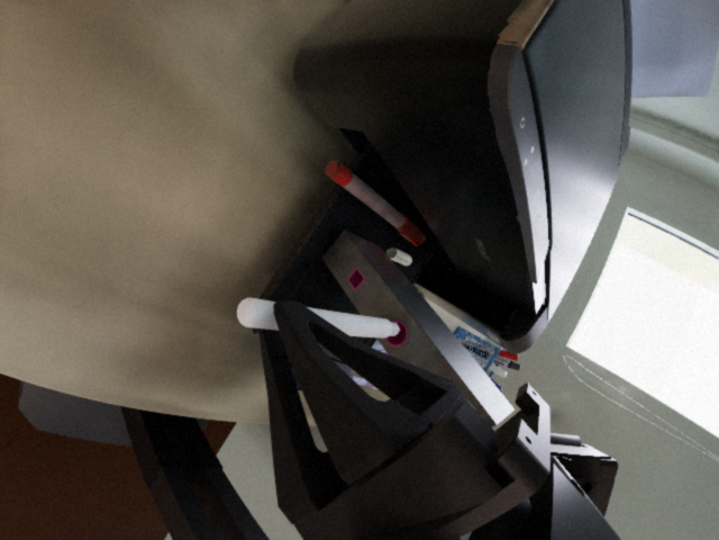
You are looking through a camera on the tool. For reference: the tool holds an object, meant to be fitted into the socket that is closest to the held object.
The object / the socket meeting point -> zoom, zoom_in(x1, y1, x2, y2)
zoom_in(320, 290, 440, 410)
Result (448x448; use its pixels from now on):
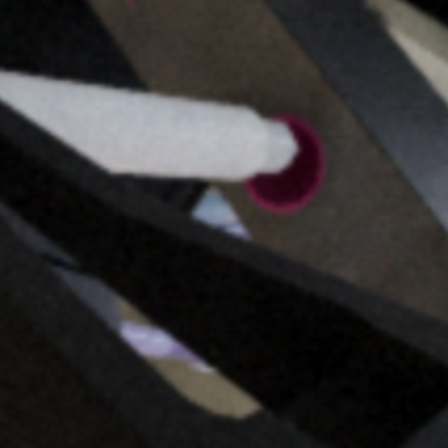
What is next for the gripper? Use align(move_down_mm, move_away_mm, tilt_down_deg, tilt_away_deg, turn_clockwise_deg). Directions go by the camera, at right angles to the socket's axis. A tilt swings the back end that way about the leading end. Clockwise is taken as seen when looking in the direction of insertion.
align(2.8, 2.6, 0, 0, 0)
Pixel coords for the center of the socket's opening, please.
[282, 163]
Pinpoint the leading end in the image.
[294, 148]
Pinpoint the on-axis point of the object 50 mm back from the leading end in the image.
[113, 130]
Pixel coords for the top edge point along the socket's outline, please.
[286, 120]
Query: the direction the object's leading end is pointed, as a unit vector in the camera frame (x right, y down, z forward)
[0.61, 0.19, 0.77]
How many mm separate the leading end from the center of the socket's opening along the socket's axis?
0.9 mm
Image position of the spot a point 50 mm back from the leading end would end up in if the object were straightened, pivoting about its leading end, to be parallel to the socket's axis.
[112, 128]
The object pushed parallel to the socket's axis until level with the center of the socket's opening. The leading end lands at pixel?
[296, 149]
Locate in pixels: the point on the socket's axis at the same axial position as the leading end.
[280, 163]
